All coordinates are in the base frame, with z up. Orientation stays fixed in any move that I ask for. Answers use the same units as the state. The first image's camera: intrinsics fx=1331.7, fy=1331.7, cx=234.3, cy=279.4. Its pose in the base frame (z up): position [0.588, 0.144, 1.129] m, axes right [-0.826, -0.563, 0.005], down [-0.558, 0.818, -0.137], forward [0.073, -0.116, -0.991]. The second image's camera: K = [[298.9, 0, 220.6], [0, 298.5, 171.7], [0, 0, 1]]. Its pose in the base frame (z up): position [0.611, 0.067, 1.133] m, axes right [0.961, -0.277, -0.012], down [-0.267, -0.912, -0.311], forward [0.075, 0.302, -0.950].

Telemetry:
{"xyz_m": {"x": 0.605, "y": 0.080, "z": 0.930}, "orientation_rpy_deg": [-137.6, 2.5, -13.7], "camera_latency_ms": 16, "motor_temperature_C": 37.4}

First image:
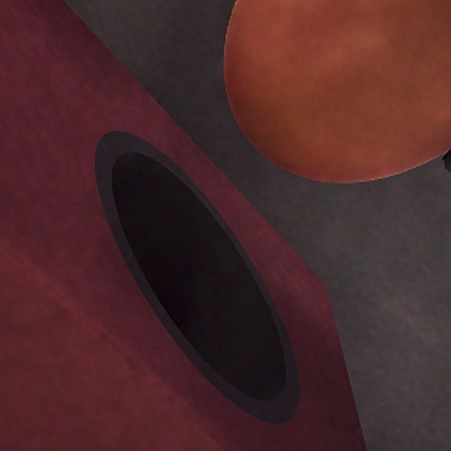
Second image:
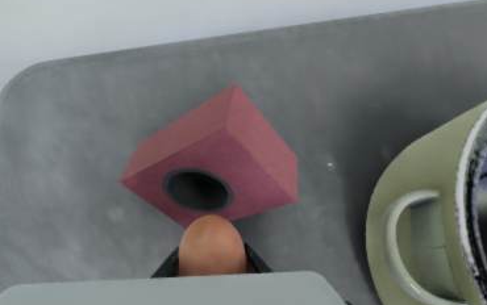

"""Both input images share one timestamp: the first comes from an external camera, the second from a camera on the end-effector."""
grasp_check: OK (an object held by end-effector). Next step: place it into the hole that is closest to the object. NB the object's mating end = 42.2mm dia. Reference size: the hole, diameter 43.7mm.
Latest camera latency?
16 ms
